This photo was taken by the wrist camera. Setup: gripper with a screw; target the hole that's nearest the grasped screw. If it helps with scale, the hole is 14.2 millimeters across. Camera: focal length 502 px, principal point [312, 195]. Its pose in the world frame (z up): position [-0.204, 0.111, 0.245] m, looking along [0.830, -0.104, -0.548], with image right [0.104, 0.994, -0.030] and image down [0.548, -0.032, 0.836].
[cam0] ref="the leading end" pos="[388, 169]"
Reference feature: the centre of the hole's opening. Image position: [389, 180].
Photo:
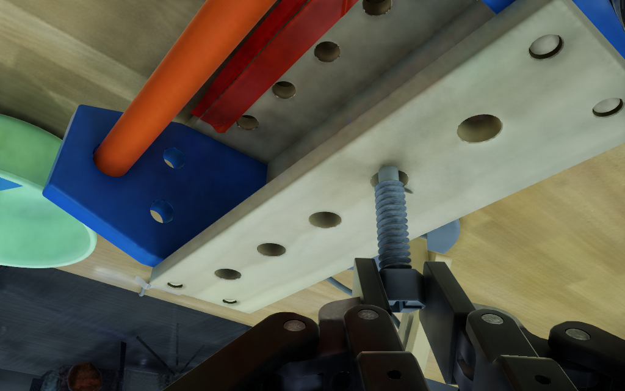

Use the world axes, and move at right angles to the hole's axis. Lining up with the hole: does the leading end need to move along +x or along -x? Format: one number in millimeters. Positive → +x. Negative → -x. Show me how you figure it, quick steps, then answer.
Move right ≈ 0.4 mm, along [-0.06, 1.00, 0.00]
Move farther from the camera ≈ 9.2 mm, along [1.00, 0.06, 0.00]
x: 0.4 × -0.06 + 9.2 × 1.0 = 9.2 mm
Answer: 9.2
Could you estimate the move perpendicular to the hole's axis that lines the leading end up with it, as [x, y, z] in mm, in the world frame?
[9.1, 0.9, 0.0]
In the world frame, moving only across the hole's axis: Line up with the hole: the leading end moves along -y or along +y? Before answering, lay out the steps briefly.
Move right ≈ 0.4 mm, along [-0.06, 1.00, 0.00]
Move farther from the camera ≈ 9.2 mm, along [1.00, 0.06, 0.00]
y: 0.4 × 1.0 + 9.2 × 0.06 = 1.0 mm
Answer: +y
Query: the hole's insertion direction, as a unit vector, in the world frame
[0.00, 0.00, -1.00]
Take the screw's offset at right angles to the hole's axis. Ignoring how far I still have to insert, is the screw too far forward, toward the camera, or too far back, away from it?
It's too far forward.
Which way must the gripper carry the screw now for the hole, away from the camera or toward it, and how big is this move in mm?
Away from the camera, 9.2 mm.
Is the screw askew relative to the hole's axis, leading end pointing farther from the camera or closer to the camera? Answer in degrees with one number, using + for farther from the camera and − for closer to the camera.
-7
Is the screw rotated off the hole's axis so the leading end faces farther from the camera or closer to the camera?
Closer
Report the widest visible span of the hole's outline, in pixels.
38
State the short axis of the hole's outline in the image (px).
21
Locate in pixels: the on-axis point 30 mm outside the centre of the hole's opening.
[394, 250]
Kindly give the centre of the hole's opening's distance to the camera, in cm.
19.7 cm
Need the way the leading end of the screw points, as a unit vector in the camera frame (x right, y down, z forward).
[0.00, -0.90, 0.44]
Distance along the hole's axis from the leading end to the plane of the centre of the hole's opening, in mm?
1.2 mm
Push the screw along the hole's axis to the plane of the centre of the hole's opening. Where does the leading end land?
[387, 167]
